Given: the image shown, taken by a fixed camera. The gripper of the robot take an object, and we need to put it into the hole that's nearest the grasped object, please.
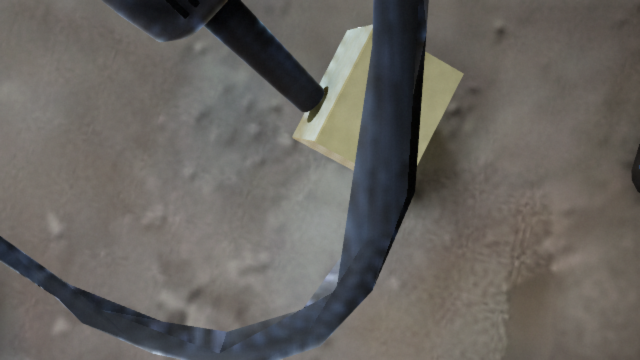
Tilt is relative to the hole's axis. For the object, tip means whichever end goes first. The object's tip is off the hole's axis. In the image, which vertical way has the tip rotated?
Down

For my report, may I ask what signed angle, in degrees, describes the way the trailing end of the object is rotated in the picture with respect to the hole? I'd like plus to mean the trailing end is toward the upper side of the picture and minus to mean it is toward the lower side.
+14.1°

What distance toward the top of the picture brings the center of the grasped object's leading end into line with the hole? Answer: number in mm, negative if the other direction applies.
-0.3

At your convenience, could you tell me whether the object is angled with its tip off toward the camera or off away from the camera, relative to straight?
Away

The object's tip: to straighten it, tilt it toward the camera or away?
Toward, by 11.4°.

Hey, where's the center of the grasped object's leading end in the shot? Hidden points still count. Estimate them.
(313, 101)

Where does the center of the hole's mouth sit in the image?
(317, 104)

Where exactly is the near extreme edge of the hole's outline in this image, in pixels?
(321, 106)

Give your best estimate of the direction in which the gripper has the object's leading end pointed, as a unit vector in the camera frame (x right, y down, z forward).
[0.66, 0.61, 0.44]

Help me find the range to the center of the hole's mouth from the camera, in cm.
39.3 cm

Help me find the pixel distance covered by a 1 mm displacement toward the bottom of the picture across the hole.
2.7

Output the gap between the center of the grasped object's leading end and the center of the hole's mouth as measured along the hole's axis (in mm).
1.9

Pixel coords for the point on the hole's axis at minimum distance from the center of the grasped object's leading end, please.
(313, 102)
